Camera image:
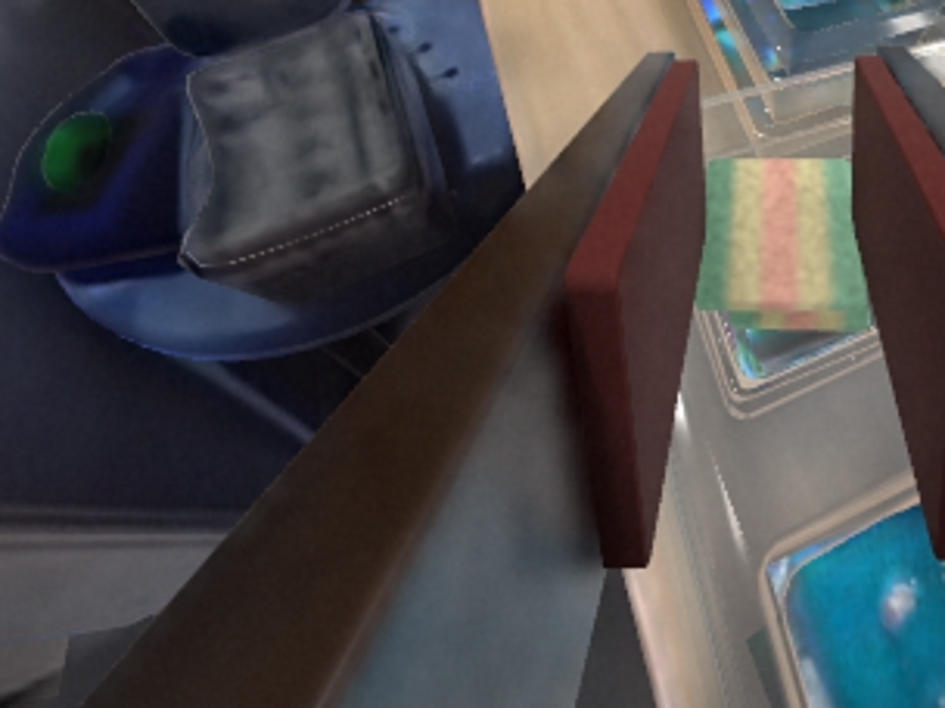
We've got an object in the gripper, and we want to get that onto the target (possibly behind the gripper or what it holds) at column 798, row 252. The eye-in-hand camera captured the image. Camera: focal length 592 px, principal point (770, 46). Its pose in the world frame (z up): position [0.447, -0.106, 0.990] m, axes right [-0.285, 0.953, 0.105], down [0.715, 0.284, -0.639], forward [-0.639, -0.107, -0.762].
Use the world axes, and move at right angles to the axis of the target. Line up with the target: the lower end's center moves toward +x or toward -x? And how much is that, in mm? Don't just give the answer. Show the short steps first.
Move to the right ≈ 3.5 mm, along [0.04, 1.00, 0.00]
Move further from the camera ≈ 4.4 mm, along [-1.00, 0.04, 0.00]
x: 3.5 × 0.04 + 4.4 × -1.0 = -4.3 mm
Answer: -x, 4.3 mm
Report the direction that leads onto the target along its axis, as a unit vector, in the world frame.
[0.00, 0.00, -1.00]
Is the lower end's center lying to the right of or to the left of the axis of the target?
left
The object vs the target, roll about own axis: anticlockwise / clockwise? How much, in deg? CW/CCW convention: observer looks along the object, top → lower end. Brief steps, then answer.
Across its lower end, its midline runs from (702, 233) to (856, 233)
Matched to the target, that would run from (702, 235) to (856, 232)
So it's rolled about 1° clockwise
Answer: clockwise, 1 degree
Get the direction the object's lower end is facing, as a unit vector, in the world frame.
[0.13, 0.16, -0.98]
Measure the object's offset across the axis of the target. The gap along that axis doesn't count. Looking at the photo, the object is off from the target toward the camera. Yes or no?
Yes
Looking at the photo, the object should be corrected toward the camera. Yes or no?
No
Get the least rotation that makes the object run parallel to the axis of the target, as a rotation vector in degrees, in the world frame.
[-9, 7, 0]
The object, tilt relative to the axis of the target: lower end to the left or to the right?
right
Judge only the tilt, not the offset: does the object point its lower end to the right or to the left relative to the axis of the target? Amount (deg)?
right, 9 degrees
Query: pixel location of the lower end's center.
(779, 233)
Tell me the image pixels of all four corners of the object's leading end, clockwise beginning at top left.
(709, 169), (849, 168), (866, 313), (693, 313)
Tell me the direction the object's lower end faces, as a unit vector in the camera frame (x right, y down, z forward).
[0.01, 0.76, 0.65]
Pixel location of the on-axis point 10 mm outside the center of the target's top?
(808, 225)
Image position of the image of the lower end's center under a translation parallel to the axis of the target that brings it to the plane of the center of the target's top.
(768, 270)
